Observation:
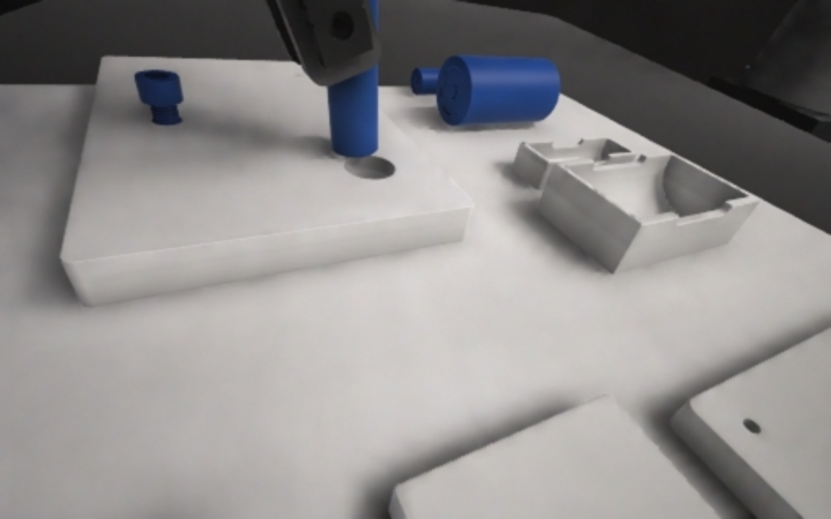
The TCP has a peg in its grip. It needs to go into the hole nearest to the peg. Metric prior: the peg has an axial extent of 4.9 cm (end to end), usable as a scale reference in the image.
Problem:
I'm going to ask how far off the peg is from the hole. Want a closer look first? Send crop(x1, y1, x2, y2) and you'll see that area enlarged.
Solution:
crop(270, 60, 440, 230)
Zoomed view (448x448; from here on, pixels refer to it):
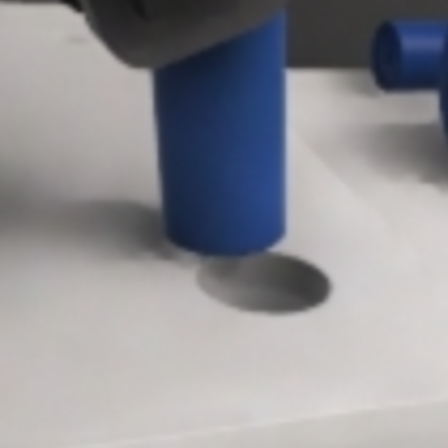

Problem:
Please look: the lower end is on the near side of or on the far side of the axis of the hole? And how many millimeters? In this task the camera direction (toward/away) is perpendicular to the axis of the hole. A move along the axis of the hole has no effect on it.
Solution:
9.6 mm to the far side

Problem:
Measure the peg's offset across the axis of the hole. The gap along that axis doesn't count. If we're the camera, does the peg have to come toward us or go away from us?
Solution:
toward us

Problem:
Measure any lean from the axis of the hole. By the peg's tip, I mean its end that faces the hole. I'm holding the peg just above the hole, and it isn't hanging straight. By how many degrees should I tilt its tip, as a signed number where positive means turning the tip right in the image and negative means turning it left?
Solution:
-6°

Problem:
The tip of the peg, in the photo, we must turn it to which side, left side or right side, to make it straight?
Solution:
left

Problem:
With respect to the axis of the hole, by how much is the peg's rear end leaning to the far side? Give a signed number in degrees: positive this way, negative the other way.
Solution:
1
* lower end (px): (225, 232)
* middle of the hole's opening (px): (263, 279)
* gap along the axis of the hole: 1.5 mm
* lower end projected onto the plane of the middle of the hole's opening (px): (224, 242)
